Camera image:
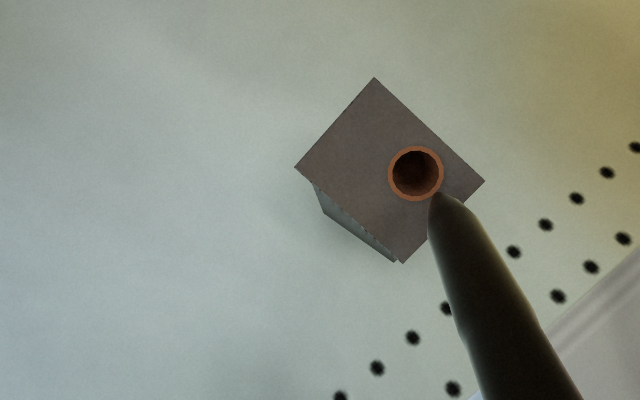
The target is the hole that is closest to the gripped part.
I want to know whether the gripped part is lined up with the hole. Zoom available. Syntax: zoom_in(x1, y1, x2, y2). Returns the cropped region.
zoom_in(350, 150, 510, 310)
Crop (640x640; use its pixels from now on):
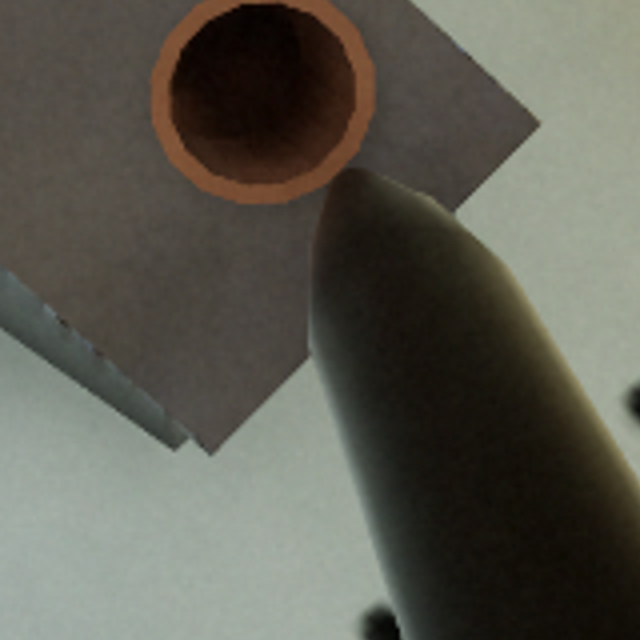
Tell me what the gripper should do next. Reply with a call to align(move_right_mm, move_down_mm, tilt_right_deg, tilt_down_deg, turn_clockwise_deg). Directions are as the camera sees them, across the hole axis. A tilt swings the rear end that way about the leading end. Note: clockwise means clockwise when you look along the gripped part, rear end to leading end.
align(-2.9, -3.6, 1, -12, 0)
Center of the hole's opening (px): x=262, y=95
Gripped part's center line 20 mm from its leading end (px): x=424, y=341
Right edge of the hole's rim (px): x=356, y=95
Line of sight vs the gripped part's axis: 25°
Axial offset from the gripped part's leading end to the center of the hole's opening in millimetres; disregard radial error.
Can't tell exactly when looking along the axis: about 15 to 29 mm. A side view would settle it.
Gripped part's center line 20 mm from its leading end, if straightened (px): x=437, y=264
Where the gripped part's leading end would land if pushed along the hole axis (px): x=301, y=144
